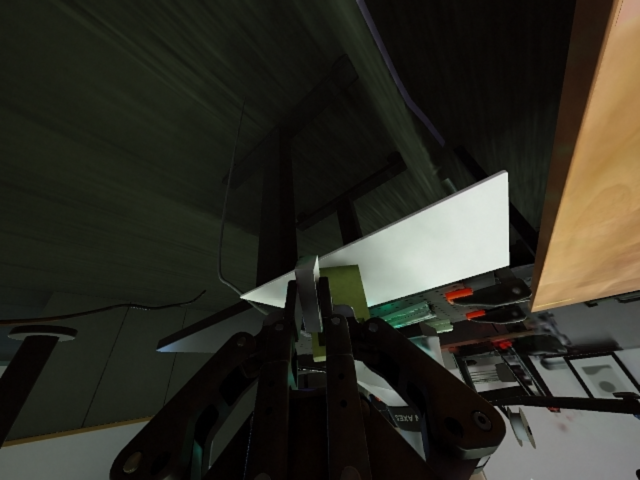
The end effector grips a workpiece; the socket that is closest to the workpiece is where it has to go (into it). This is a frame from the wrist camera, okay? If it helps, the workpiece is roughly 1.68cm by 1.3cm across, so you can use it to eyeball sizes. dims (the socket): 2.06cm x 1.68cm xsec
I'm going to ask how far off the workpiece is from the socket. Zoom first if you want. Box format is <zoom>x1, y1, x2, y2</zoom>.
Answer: <zoom>280, 260, 390, 370</zoom>
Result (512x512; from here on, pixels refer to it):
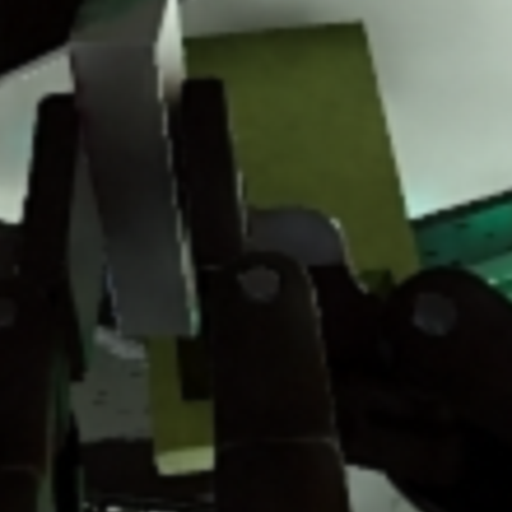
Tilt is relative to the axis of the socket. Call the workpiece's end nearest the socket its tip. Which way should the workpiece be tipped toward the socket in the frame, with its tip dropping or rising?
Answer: rising
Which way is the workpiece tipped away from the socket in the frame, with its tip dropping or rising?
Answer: dropping
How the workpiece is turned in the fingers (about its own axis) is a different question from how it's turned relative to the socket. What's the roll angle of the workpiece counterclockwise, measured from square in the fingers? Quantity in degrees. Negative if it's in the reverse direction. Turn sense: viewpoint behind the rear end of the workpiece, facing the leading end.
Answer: -11
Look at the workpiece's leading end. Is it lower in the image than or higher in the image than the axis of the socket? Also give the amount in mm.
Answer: 0.8 mm higher
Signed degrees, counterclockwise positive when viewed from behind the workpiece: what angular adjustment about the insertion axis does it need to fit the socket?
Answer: +12
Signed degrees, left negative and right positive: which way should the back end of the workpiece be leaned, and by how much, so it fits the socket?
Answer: +5°
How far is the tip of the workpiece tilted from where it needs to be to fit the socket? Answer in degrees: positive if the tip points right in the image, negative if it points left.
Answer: +5°
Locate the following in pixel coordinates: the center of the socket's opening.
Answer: (218, 340)
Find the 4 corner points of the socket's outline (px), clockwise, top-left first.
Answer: (171, 290), (253, 281), (268, 392), (181, 402)
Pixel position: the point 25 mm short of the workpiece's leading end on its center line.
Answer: (148, 185)
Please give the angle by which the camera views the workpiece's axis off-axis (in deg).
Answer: 41
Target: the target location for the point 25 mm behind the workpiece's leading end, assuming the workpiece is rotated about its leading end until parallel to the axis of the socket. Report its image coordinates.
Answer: (161, 258)
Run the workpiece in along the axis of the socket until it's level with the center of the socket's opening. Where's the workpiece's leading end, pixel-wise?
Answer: (168, 336)
